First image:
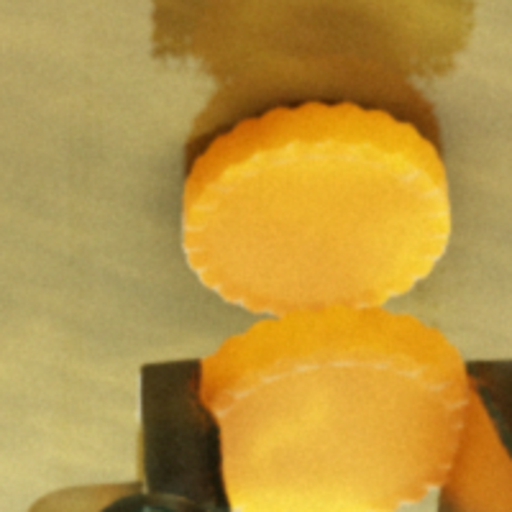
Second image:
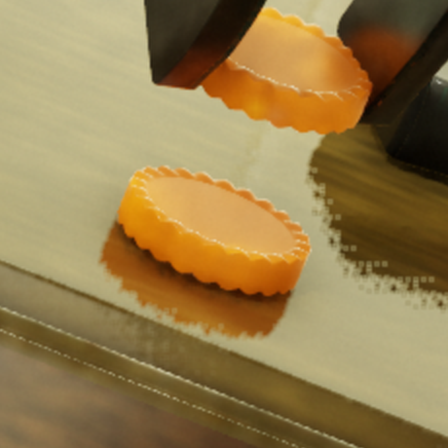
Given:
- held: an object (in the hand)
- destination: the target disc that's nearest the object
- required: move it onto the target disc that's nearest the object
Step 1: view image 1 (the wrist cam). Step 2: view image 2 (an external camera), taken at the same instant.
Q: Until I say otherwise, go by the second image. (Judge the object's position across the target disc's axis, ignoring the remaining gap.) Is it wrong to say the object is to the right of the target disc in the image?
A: Yes

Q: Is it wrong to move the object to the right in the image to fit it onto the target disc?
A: No

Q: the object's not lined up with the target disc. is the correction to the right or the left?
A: to the right

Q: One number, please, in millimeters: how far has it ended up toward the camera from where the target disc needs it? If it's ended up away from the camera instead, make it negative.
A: -1 mm

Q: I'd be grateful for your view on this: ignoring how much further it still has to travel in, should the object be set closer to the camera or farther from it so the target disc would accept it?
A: closer

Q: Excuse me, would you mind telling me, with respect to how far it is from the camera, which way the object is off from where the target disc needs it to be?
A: Too far from the camera

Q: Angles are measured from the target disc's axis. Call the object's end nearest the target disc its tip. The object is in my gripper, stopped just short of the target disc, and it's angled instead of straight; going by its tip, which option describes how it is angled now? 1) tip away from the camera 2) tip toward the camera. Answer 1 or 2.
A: 1

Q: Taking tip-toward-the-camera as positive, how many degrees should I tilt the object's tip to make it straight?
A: 6 degrees

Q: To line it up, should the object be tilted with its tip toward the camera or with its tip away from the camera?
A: Tilt it 6° with its tip toward the camera.
